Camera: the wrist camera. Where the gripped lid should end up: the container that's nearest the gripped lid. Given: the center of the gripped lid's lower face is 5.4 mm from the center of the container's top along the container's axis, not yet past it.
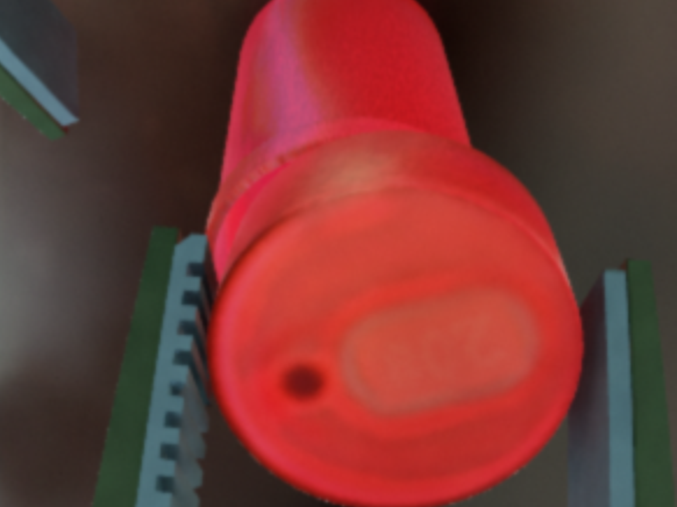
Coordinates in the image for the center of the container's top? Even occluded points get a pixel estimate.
(354, 272)

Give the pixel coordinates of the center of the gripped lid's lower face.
(393, 291)

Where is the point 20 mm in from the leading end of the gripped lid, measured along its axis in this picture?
(394, 356)

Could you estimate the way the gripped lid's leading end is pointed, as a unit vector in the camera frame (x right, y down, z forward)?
[0.06, -0.33, 0.94]

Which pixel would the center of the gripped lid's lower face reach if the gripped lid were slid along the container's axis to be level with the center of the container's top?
(391, 270)

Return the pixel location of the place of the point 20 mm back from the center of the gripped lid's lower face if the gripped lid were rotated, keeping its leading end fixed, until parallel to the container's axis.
(403, 380)

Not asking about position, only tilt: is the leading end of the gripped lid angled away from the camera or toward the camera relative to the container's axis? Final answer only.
away

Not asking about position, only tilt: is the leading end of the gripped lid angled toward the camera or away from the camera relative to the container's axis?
away

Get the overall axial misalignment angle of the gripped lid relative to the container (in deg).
12.1°
